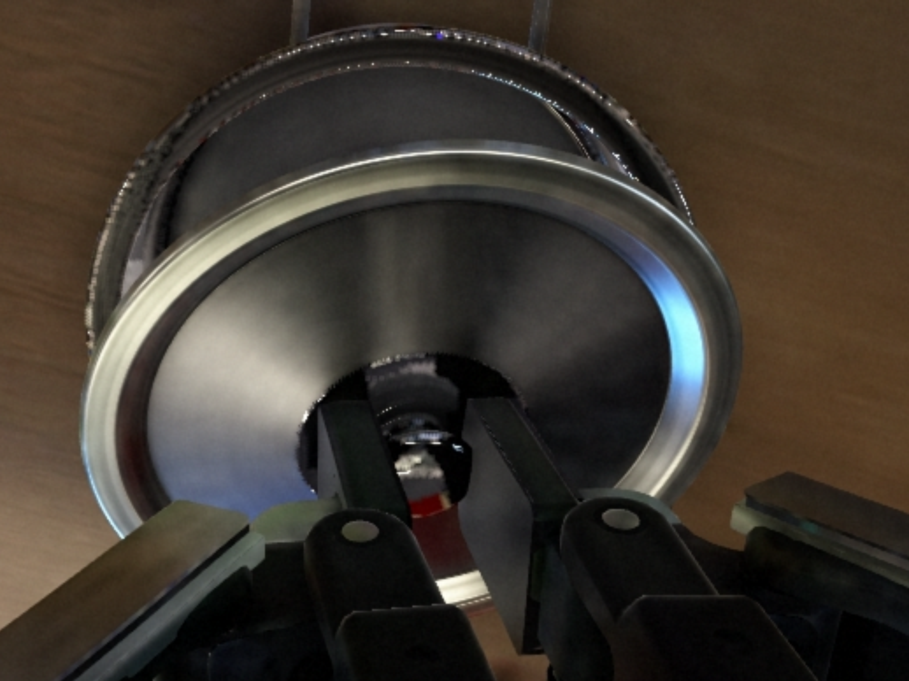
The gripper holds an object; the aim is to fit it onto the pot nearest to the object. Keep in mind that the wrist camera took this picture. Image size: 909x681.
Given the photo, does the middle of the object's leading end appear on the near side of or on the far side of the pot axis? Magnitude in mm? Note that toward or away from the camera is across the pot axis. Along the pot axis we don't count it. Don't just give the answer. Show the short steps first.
Leading end at [407, 423], pot at [390, 350]
Gap along the axis ≈ 16.3 mm
Pushed straight on, it lands at [402, 370]
Its miss has a component of 21.8 px to the far side
Scale that way ≈ 5.37 px/mm
Offset = 21.8 / 5.37 = 4.1 mm
So: 4.1 mm to the far side

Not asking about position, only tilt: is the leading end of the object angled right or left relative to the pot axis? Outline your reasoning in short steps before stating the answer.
Leading end at [407, 423]
10 mm back along its center line: [418, 471]
If it were straight, that would be at [410, 460]
The difference has a component of 6.4 px right
At about 6.86 px/mm, that's 6.4 / 6.86 = 0.9 mm
Its tail end leans asin(0.9 / 10) = 5° that way, so its leading end points left
So: Left

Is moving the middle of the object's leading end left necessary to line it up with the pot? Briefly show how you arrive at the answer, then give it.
Leading end at [407, 423], pot at [390, 350]
Gap along the axis ≈ 16.3 mm
Pushed straight on, it lands at [402, 370]
Its miss has a component of 10.7 px right
Scale that way ≈ 6.15 px/mm
Offset = 10.7 / 6.15 = 1.7 mm
So: Yes

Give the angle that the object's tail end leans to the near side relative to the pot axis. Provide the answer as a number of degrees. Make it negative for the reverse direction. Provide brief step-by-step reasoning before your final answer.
If it were straight, the object would be seen about 32° from end-on
It's seen about 46° from end-on
Its tail end leans 46 - 32 = 14° to the far side, so its leading end points to the near side
So: -14

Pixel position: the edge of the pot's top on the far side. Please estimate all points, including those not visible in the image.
[410, 585]

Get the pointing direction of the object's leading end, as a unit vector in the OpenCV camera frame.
[-0.08, -0.74, 0.66]
